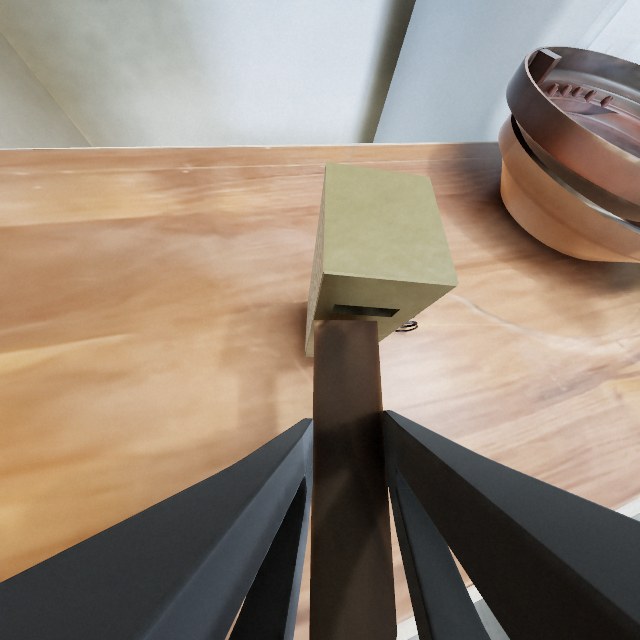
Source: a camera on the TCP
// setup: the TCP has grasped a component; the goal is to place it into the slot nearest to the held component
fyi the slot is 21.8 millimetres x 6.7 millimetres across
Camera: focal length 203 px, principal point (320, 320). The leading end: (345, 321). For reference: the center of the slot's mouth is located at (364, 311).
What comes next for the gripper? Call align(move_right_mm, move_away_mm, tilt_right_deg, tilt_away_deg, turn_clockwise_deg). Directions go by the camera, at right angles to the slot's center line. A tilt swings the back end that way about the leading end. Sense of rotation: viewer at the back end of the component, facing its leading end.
align(6.7, -1.8, 1, -11, 12)
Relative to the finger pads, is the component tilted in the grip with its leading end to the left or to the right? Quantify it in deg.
0°
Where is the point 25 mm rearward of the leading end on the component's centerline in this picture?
(346, 397)
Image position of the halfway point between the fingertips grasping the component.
(347, 433)
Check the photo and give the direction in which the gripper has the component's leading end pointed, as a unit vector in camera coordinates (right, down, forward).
[0.01, -0.98, 0.20]
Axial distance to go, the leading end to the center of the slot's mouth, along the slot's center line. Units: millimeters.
2.7 mm
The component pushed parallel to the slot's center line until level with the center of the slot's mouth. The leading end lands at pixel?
(344, 314)
